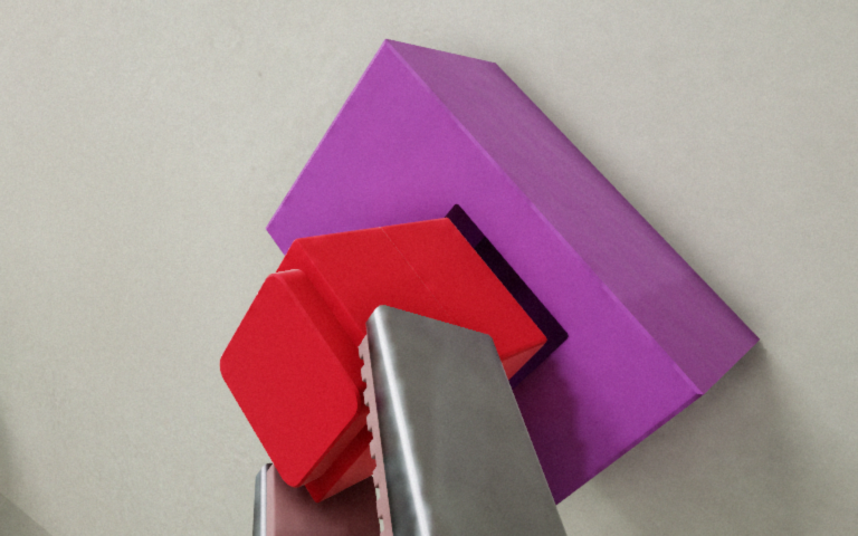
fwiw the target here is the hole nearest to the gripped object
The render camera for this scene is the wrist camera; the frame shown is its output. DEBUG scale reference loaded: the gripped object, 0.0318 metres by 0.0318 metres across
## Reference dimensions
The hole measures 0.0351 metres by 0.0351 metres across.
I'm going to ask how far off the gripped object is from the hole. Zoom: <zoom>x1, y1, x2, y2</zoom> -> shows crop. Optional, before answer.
<zoom>250, 46, 740, 536</zoom>
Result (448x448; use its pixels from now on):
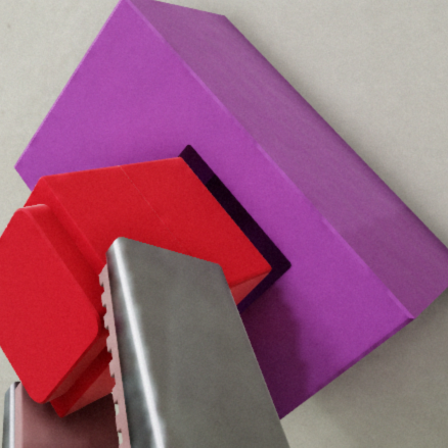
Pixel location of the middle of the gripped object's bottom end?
(185, 256)
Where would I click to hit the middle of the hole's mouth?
(191, 252)
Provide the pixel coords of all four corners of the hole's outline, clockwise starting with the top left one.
(189, 142), (292, 265), (193, 357), (107, 242)
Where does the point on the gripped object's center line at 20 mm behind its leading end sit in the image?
(122, 277)
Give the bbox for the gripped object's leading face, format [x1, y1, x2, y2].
[113, 155, 273, 352]
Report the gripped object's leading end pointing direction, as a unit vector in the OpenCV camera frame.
[0.64, -0.14, 0.75]
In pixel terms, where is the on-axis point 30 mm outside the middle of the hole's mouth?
(103, 282)
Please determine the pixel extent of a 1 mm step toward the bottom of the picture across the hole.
4.4
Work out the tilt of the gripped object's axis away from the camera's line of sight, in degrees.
41
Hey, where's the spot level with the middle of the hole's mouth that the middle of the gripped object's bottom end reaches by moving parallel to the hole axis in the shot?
(192, 254)
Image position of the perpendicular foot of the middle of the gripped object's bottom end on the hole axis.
(183, 255)
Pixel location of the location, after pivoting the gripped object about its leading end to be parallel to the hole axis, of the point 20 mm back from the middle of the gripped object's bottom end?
(128, 275)
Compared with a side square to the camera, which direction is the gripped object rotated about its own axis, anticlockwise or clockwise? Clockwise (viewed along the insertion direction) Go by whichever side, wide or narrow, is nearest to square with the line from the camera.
anticlockwise
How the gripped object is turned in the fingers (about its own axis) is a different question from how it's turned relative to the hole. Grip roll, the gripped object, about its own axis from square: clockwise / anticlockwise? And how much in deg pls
1 deg clockwise
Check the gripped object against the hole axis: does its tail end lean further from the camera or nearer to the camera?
further
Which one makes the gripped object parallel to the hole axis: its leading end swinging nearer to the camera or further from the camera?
further
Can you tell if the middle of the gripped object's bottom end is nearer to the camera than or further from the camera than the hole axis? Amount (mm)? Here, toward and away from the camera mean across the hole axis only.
0.2 mm nearer
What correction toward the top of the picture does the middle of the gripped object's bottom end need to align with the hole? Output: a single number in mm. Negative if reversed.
0.3
